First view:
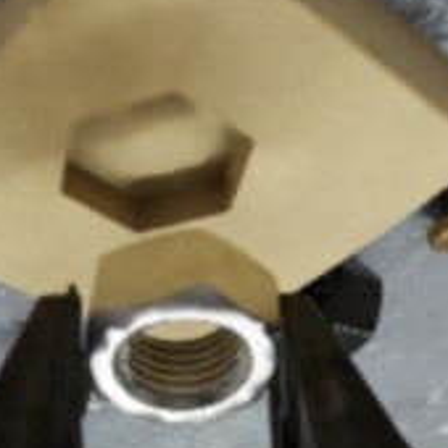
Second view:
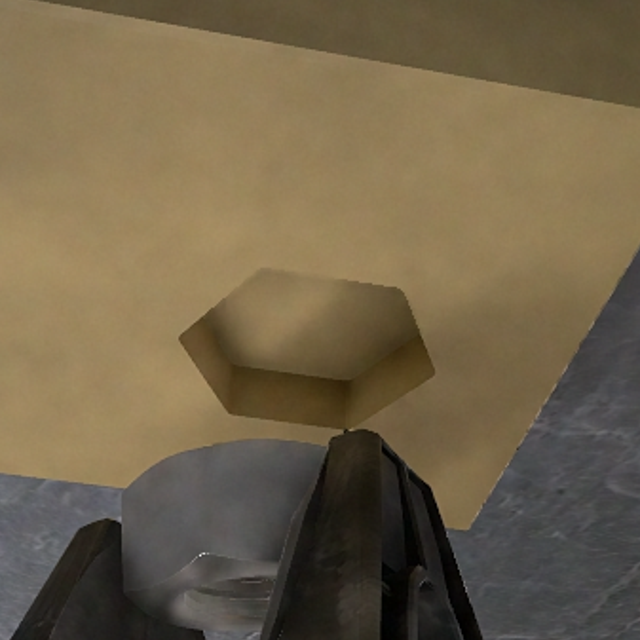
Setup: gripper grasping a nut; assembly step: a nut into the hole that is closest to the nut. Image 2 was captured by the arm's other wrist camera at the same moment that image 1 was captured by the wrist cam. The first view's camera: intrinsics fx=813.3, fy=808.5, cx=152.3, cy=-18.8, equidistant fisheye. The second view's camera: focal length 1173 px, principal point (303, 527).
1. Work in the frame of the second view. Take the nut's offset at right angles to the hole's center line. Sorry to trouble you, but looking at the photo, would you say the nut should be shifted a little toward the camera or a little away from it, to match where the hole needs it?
away
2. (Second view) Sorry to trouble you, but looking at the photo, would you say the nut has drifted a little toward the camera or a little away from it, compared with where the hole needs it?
toward
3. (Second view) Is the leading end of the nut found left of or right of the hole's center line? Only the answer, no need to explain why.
Left
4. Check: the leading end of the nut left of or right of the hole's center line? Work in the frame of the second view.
Left
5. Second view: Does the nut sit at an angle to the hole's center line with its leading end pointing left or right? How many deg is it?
Left, 6.6 degrees
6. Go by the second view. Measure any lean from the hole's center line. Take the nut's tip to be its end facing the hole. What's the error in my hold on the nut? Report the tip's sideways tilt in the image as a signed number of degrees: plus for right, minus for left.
-6.6°
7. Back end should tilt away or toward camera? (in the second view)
toward
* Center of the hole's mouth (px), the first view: (155, 168)
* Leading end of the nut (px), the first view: (179, 298)
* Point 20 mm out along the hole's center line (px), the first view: (156, 276)
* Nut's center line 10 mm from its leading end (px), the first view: (181, 350)
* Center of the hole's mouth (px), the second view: (308, 356)
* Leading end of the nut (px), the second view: (250, 482)
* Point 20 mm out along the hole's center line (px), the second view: (303, 504)
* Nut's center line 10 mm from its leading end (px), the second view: (256, 574)
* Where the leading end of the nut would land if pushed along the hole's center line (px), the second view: (260, 336)
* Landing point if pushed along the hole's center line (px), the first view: (175, 194)
